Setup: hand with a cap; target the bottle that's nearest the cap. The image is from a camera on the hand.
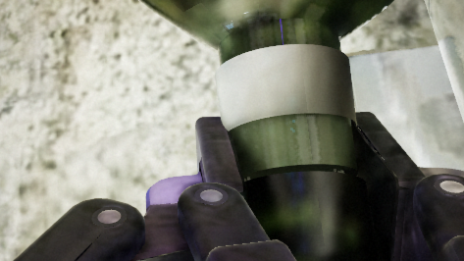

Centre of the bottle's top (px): [295, 179]
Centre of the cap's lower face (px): [295, 191]
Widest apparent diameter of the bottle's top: 125 px
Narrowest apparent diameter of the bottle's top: 26 px
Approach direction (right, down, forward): [-0.04, -0.92, 0.40]
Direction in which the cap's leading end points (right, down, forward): [-0.02, -0.89, 0.45]
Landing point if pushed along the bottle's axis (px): [294, 179]
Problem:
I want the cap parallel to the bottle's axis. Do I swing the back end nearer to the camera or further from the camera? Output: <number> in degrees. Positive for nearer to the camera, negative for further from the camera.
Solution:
-4
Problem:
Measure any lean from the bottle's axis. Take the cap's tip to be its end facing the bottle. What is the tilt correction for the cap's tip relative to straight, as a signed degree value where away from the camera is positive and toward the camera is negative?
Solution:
-4°
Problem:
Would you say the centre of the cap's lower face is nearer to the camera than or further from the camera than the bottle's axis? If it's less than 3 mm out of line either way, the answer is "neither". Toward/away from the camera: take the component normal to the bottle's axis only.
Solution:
neither
